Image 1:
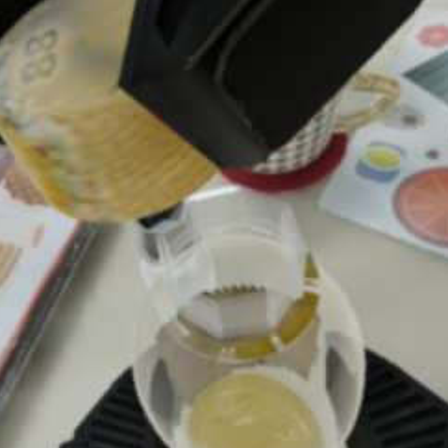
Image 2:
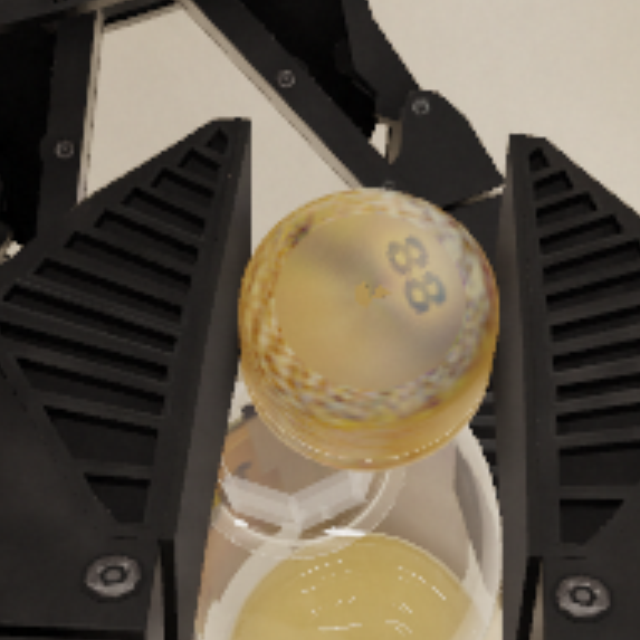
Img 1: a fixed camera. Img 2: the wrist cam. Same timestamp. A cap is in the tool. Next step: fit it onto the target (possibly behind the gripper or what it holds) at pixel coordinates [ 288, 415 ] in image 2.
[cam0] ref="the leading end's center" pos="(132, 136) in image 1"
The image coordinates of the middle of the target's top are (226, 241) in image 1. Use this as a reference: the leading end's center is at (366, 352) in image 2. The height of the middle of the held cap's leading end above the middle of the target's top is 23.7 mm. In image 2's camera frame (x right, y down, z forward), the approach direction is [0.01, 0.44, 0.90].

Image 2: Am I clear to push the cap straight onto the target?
No. Swing the cap's tail end 5° left, pivoting on its leading end. Move the cap 11.5 mm left and 3.3 mm away from the camera. Then slide it straight on.
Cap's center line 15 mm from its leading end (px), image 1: (93, 45)
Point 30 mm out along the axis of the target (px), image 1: (210, 109)
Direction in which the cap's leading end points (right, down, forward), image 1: [0.35, 0.54, 0.77]
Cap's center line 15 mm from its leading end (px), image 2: (370, 305)
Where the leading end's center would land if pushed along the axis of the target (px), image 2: (377, 417)
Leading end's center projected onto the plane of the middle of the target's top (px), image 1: (161, 228)
